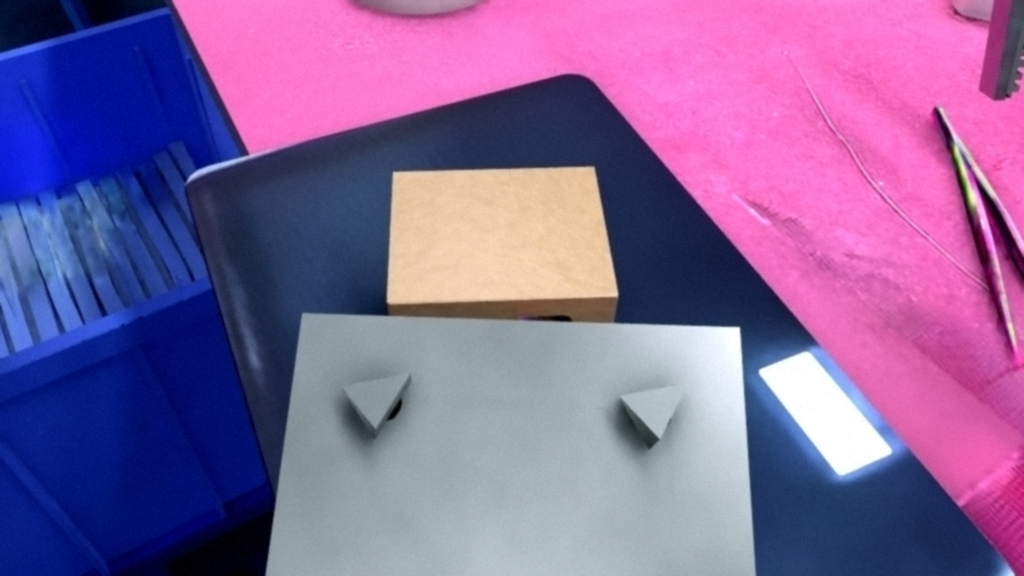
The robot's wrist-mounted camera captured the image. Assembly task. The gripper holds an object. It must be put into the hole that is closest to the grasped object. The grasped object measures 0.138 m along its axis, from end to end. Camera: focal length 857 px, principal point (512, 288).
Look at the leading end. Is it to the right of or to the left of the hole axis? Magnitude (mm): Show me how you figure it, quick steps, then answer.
Leading end at (530, 318), hole at (550, 326)
Gap along the axis ≈ 0.5 mm
Pushed straight in, it lands at (530, 316)
Its miss has a component of 18.4 px to the left
Scale that way ≈ 3.83 px/mm
Offset = 18.4 / 3.83 = 4.8 mm
Answer: 4.8 mm left

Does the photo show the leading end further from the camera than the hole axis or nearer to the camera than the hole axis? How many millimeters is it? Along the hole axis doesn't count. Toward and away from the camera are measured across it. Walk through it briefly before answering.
Leading end at (530, 318), hole at (550, 326)
Gap along the axis ≈ 0.5 mm
Pushed straight in, it lands at (530, 316)
Its miss has a component of 12.3 px nearer to the camera
Scale that way ≈ 2.41 px/mm
Offset = 12.3 / 2.41 = 5.1 mm
Answer: 5.1 mm nearer

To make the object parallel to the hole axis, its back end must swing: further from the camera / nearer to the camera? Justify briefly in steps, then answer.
If it were straight, the object would be seen about 51° from end-on
It's seen about 41° from end-on
Its back end leans 51 - 41 = 10° nearer to the camera, so its leading end points further from the camera
Answer: Further

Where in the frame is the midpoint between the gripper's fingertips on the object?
(521, 567)

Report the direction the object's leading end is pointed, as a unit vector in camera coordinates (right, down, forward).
[0.04, -0.63, 0.77]

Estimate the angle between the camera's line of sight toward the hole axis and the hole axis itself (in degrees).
51

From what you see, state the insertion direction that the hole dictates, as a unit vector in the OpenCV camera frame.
[-0.06, -0.75, 0.66]

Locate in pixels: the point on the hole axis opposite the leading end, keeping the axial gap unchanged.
(550, 328)
